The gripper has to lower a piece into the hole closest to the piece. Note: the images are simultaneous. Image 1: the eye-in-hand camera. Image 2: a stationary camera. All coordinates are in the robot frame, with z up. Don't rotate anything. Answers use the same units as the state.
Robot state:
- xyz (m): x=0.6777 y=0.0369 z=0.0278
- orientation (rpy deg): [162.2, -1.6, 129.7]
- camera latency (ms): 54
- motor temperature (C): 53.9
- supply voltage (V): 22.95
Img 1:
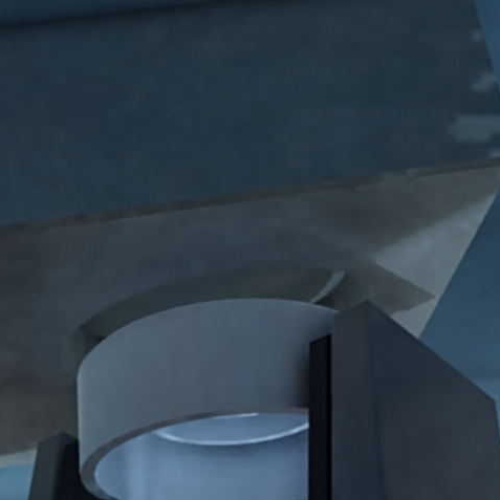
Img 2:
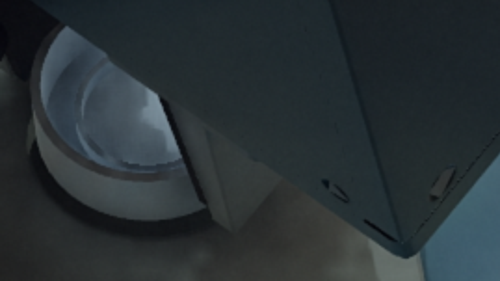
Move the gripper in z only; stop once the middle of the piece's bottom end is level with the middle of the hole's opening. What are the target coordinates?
x=0.6777 y=0.0369 z=0.0244
